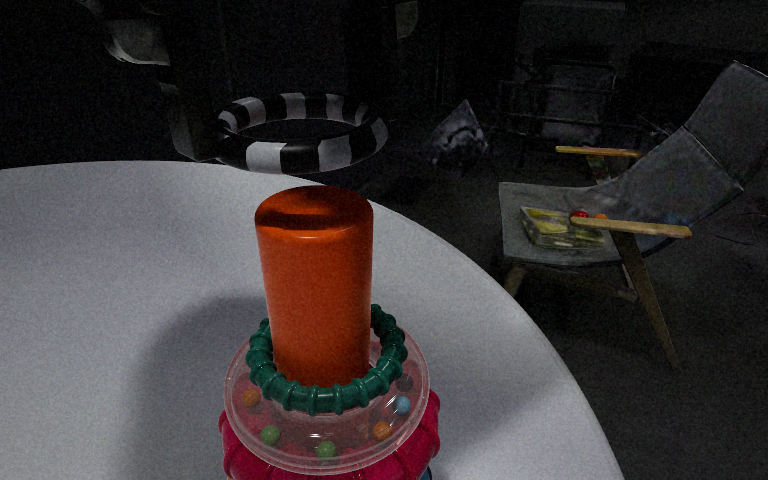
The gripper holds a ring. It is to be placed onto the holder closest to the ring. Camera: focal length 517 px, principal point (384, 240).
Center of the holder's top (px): (314, 206)
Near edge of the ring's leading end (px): (299, 178)
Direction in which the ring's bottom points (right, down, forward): [-0.01, 0.86, 0.52]
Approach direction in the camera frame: [-0.02, 0.86, 0.51]
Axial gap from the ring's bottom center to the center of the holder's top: 19.7 mm
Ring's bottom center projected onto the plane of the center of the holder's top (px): (301, 196)
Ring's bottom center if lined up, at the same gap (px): (311, 151)
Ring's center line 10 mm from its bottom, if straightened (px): (295, 113)

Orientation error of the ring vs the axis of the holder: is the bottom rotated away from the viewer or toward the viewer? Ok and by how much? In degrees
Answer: 0°

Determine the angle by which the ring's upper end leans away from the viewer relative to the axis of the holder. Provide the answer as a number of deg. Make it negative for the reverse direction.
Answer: 0

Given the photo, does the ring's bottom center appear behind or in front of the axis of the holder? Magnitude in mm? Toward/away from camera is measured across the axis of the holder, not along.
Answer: 8.2 mm behind

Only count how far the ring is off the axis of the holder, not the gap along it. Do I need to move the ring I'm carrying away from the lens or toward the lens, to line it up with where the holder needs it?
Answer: I need to move it toward the lens.
